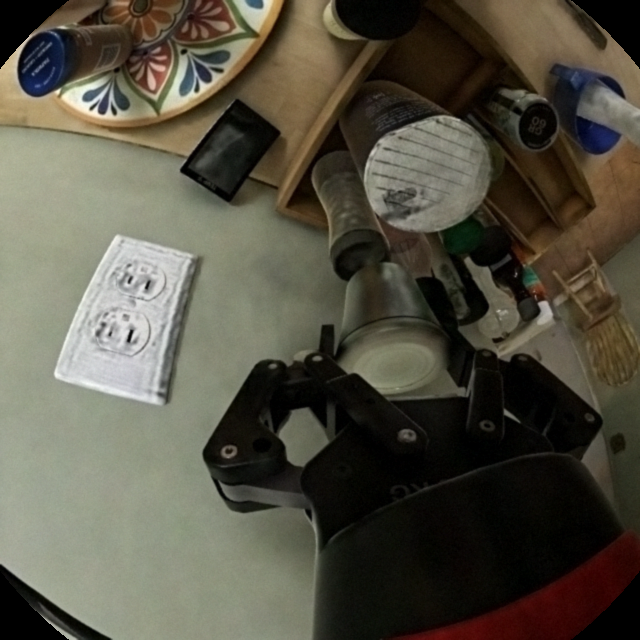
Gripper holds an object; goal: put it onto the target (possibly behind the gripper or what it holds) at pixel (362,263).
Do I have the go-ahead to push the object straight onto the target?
No. Tilt the object's tail end 2° to the right and 10° away from the viewer, pivoting on its leading end. Shift the object 9 mm to the left. Then guide it straight on.
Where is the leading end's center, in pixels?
x=381, y=291
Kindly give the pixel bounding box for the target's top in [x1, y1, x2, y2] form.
[333, 241, 390, 283]
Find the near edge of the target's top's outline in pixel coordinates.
x=356, y=242
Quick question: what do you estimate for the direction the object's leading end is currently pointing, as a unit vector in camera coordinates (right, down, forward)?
[0.03, -0.74, 0.68]
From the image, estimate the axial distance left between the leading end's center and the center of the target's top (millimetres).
29 mm
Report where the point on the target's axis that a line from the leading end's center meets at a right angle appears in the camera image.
x=368, y=293
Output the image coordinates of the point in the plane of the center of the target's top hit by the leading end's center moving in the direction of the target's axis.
x=374, y=261
